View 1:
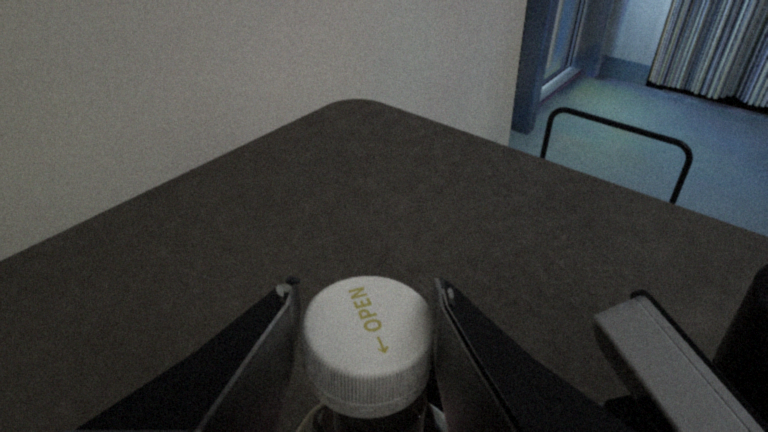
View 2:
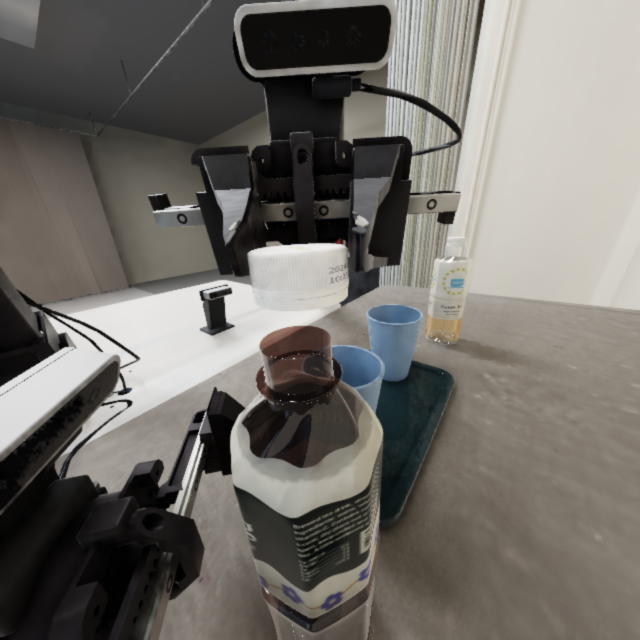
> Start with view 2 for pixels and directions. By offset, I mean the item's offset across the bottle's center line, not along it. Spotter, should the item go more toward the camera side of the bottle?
Yes

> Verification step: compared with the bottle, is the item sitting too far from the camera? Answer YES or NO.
YES

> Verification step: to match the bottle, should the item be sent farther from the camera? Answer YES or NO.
NO

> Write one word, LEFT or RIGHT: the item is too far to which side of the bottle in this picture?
RIGHT

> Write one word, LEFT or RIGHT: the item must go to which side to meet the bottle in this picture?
LEFT
